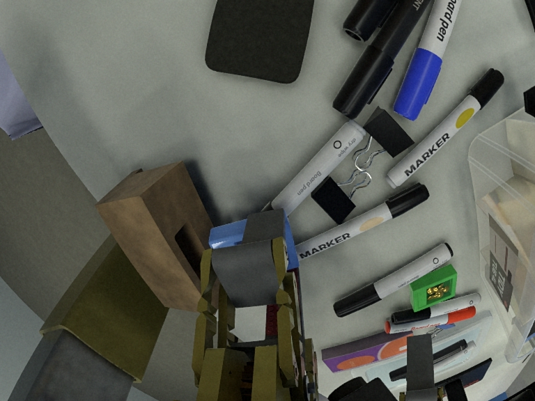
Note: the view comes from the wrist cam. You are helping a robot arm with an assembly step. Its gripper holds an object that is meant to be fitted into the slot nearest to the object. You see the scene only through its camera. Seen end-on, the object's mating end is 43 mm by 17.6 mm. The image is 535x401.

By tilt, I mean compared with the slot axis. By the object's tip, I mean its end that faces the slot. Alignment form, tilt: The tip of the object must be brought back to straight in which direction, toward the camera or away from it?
The tip must be brought back 19° away from the camera.
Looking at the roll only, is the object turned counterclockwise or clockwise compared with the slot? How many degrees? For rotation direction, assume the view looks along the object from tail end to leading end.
Counterclockwise, 3 deg
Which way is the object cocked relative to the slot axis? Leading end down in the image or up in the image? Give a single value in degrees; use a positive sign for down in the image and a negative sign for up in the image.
13
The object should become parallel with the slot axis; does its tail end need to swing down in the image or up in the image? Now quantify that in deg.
Down, 13 deg
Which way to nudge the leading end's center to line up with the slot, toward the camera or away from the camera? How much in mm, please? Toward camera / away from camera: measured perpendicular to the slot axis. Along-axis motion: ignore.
Toward, 18.6 mm
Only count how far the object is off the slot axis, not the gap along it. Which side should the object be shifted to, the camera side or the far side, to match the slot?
The camera side, 18.6 mm.
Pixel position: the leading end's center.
(219, 257)
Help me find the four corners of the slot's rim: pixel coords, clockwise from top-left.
(188, 219), (215, 267), (203, 286), (173, 237)
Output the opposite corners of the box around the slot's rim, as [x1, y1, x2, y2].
[173, 219, 215, 286]
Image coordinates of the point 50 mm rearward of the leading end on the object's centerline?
(287, 240)
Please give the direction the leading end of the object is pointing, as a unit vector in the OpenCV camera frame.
[-0.96, 0.26, 0.03]
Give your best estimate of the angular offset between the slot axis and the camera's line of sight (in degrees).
50 deg
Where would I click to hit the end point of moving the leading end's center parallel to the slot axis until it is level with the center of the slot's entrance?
(212, 257)
